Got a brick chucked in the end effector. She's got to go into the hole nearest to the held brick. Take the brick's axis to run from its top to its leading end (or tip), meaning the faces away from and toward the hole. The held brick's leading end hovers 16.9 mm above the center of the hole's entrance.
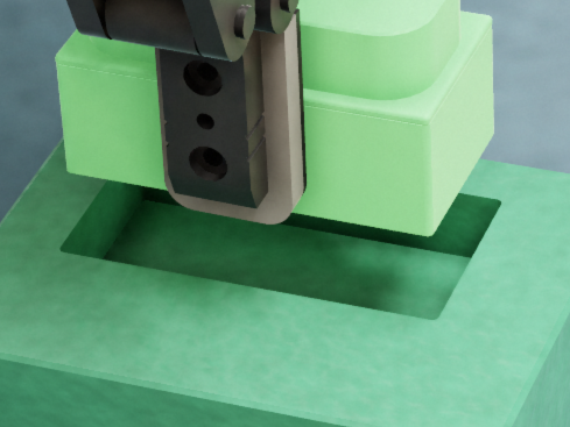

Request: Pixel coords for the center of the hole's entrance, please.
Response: [281, 225]
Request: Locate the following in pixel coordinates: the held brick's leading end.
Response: [280, 152]
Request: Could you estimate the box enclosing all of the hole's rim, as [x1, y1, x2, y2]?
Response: [57, 137, 503, 321]
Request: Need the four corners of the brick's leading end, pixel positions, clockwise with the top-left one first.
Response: [141, 72], [495, 131], [431, 237], [65, 172]
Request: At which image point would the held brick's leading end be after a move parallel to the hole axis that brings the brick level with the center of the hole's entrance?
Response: [285, 235]
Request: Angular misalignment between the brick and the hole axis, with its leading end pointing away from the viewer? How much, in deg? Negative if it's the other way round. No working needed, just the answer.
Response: -1
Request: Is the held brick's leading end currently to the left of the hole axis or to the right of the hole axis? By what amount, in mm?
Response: Right, 1 mm
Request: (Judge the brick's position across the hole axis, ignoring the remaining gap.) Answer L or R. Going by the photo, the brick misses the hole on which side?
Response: R
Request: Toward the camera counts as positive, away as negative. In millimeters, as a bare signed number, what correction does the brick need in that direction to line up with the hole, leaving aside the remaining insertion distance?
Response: -3
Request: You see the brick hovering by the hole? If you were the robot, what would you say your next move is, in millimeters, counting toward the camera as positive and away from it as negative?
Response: -3 mm
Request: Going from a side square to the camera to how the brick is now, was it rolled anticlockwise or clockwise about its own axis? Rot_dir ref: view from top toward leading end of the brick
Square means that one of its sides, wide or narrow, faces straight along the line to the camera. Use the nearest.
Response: Clockwise
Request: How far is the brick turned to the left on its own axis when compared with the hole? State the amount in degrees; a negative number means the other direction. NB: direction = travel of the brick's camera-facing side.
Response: 1
